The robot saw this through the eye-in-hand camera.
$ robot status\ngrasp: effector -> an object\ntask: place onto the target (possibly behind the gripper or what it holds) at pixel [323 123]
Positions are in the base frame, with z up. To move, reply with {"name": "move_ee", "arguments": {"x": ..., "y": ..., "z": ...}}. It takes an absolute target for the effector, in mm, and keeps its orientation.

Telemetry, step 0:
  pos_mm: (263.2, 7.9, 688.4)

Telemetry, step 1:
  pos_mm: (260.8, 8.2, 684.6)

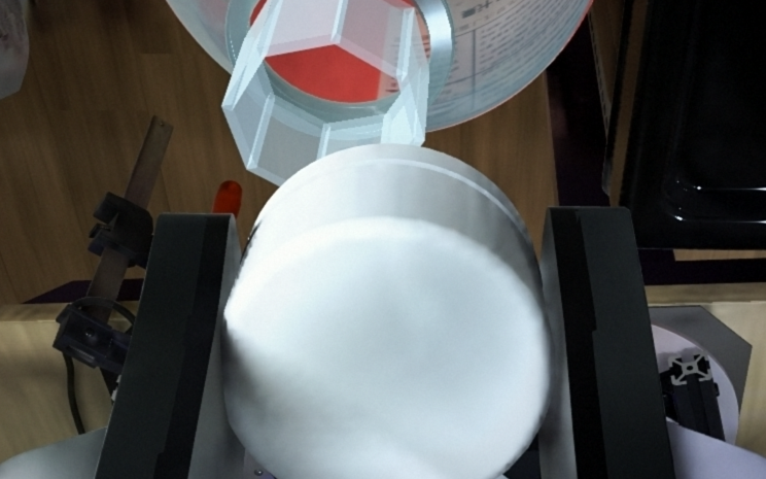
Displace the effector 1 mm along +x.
{"name": "move_ee", "arguments": {"x": 261.8, "y": 8.2, "z": 684.6}}
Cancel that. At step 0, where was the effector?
(263.2, 7.9, 688.4)
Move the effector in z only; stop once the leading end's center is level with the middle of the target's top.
{"name": "move_ee", "arguments": {"x": 260.8, "y": 8.2, "z": 655.7}}
